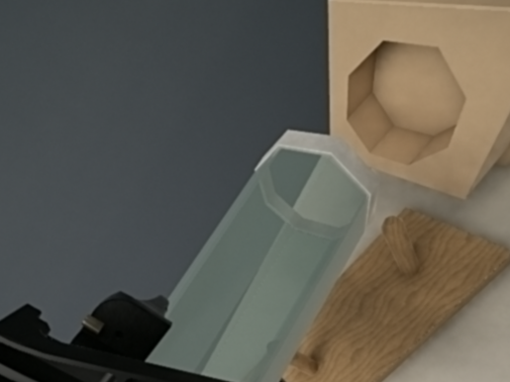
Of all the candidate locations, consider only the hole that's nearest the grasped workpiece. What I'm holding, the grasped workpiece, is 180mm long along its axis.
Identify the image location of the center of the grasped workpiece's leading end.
(317, 186)

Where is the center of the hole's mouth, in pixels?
(397, 110)

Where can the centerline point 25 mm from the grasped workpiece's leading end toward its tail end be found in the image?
(300, 215)

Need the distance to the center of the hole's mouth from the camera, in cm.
27.9 cm

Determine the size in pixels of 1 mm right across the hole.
1.4

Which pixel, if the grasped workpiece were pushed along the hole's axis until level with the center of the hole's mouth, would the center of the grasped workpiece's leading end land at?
(390, 106)

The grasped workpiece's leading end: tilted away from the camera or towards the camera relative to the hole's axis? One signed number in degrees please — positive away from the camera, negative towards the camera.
5

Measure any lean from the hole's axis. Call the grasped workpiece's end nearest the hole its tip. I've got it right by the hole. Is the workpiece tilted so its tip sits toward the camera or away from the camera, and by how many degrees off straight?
Tip away from the camera, 5°

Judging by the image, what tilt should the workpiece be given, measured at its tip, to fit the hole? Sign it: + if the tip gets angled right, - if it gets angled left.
9°

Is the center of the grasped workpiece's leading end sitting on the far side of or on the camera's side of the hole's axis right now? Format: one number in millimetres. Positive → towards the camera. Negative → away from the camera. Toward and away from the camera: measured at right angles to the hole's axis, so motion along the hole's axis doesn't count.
-1.0
